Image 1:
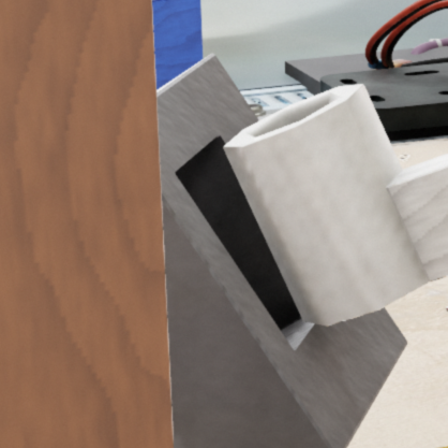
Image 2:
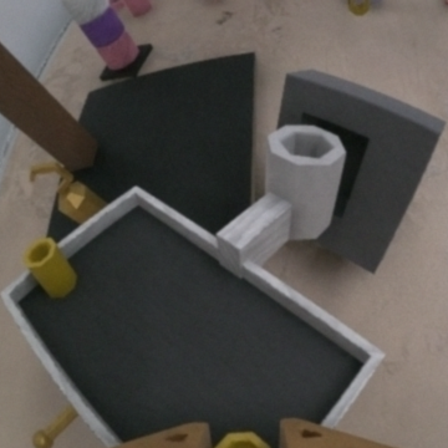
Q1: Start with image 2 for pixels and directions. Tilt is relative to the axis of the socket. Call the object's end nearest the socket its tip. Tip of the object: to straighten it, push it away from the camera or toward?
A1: Away

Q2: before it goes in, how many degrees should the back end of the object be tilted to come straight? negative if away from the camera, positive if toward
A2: +11.9°
